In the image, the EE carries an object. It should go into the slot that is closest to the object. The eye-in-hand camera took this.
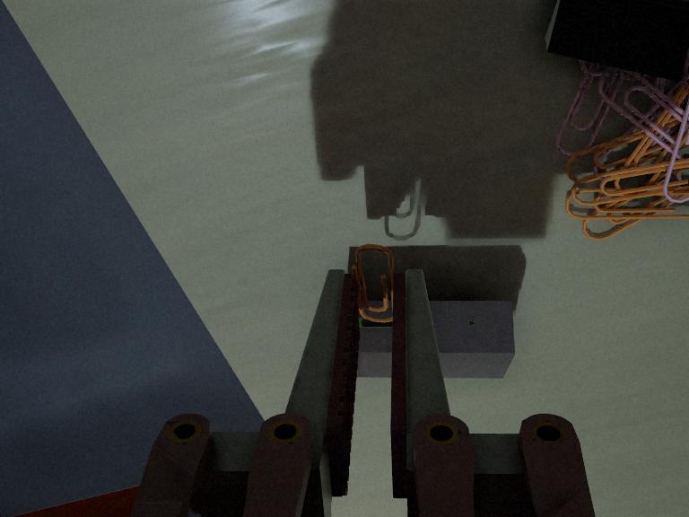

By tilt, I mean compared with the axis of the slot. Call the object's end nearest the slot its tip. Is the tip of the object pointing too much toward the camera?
Yes
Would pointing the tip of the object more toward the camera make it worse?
Yes
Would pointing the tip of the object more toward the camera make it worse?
Yes
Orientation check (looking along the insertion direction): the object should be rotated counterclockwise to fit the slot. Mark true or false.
True
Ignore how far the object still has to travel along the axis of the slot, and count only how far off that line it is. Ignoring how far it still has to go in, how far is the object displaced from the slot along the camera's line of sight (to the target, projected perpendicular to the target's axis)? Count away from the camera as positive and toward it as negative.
-1 mm
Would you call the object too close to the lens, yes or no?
Yes
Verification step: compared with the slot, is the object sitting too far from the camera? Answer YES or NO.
NO
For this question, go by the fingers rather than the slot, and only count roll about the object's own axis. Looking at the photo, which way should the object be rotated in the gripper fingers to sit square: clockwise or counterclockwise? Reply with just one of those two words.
counterclockwise
